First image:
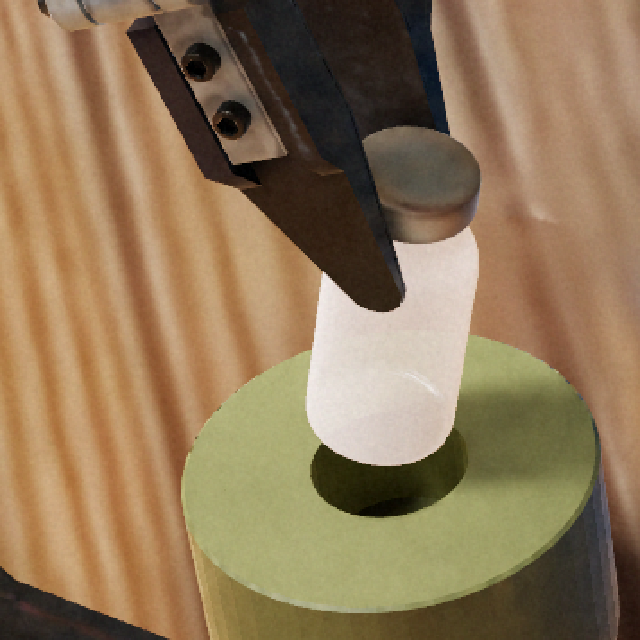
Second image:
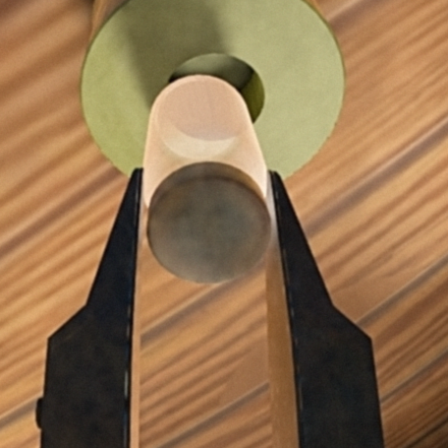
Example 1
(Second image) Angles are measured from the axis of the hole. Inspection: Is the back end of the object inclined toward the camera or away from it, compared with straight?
The back end is inclined 14° toward the camera.

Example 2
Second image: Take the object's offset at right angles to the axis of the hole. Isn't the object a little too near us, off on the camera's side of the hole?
No

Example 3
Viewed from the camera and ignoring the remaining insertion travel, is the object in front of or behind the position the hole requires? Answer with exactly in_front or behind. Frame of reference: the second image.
behind

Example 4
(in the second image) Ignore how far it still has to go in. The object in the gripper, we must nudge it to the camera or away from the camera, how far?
To the camera, 1.9 mm.

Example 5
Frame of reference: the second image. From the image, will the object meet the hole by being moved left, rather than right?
No
